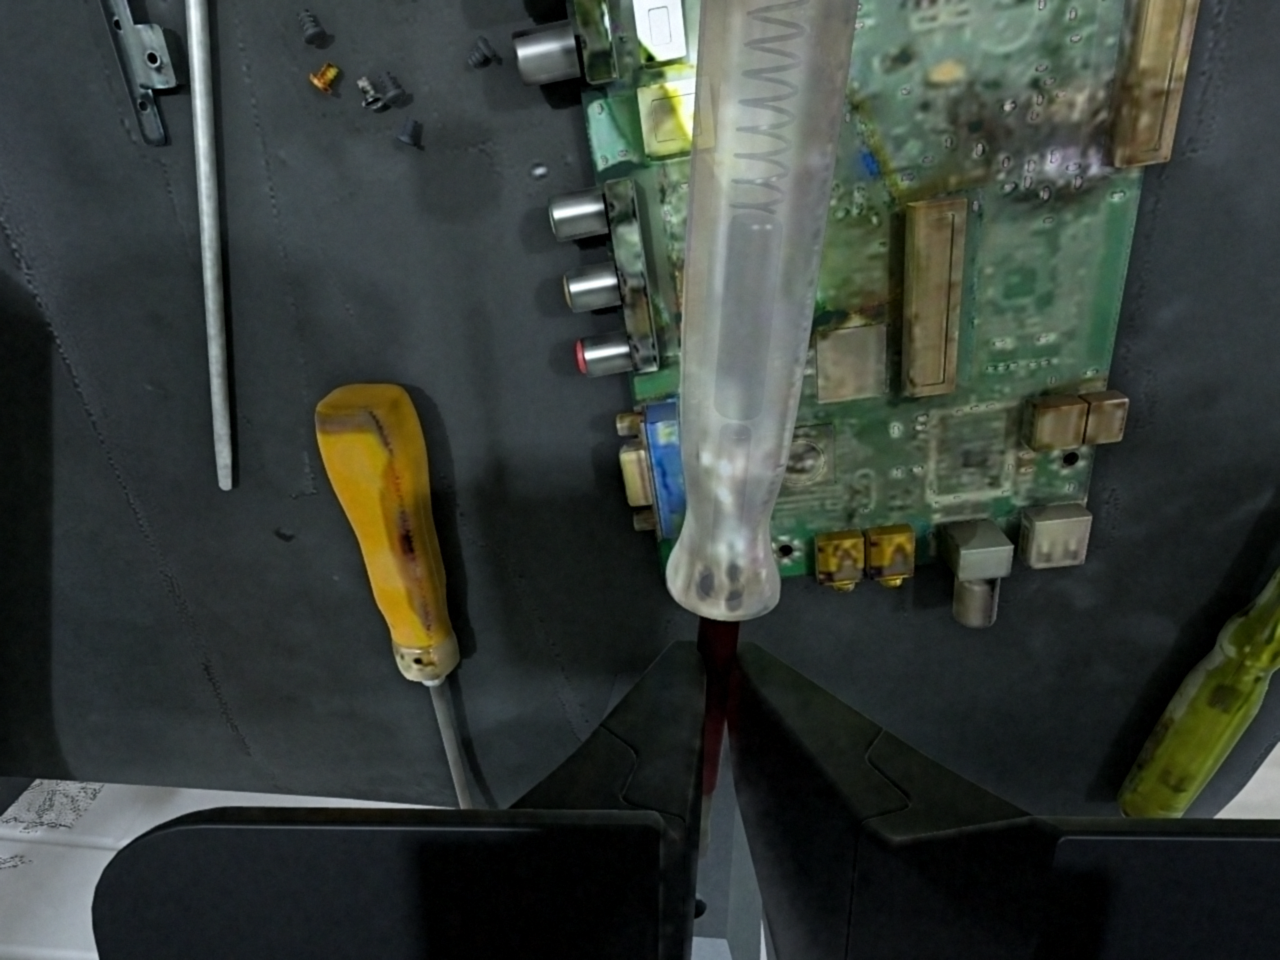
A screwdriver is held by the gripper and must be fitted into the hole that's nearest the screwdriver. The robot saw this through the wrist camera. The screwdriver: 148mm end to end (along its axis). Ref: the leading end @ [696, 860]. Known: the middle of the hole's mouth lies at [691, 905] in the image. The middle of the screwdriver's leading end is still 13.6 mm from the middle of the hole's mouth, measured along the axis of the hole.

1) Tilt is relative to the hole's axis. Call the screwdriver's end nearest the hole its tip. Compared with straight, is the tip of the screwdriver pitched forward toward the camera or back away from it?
The tip is pitched back away from the camera.
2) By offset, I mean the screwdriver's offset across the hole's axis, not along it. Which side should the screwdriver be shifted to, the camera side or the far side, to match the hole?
The far side, 1 mm.
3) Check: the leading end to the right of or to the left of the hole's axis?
right
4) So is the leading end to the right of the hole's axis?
yes
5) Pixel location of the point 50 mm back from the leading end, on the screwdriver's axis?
[715, 675]
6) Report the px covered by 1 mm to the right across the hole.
5.1
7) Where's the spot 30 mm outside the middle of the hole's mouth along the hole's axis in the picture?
[661, 804]
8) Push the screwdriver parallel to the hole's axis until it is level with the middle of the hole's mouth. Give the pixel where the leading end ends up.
[708, 903]
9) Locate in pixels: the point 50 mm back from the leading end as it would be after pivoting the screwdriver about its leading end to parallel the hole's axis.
[640, 657]
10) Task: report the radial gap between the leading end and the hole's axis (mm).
3 mm
